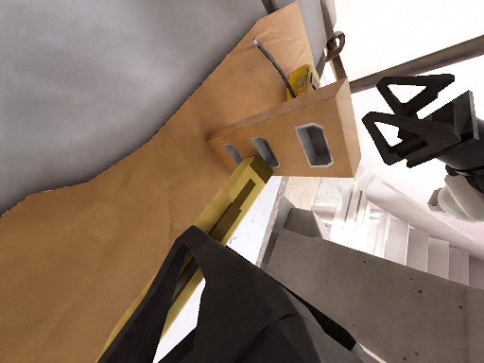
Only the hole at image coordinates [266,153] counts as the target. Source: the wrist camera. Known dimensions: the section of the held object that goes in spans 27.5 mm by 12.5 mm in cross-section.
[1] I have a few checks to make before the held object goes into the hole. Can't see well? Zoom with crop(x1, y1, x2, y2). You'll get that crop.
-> crop(190, 80, 350, 240)
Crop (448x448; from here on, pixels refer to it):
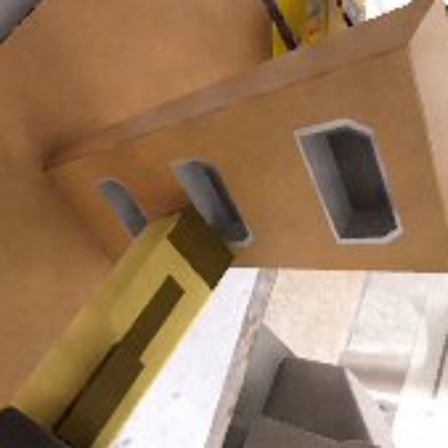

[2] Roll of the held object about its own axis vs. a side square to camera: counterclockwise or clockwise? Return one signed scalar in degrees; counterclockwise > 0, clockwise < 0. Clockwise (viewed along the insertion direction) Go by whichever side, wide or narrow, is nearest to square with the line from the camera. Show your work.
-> Across its leading end, its midline runs from [179, 209] to [221, 259]
Square to the camera, that would run from [172, 214] to [229, 255]
So it's rolled about 24° clockwise
Final answer: -24

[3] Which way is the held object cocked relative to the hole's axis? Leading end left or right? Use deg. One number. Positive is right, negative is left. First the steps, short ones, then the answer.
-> Leading end at [201, 235]
50 mm back along its center line: [108, 363]
If it were straight, that would be at [105, 361]
The difference has a component of 3.4 px right
At about 3.81 px/mm, that's 3.4 / 3.81 = 0.9 mm
Its tail end leans asin(0.9 / 50) = 1° that way, so its leading end points left
Final answer: -1

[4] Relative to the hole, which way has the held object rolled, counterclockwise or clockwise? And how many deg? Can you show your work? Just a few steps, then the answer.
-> Across its leading end, its midline runs from [179, 209] to [221, 259]
Matched to the hole, that would run from [184, 207] to [216, 260]
So it's rolled about 11° counterclockwise
Final answer: counterclockwise, 11°

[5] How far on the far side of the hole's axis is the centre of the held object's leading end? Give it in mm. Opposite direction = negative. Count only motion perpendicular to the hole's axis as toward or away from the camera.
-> 13.9

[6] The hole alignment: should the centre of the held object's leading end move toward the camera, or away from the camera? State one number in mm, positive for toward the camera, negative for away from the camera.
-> 13.9
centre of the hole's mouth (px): [213, 204]
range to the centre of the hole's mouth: 12.4 cm
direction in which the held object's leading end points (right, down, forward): [0.54, -0.72, 0.43]
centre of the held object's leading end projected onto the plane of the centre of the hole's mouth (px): [203, 232]
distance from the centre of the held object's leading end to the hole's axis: 14.2 mm
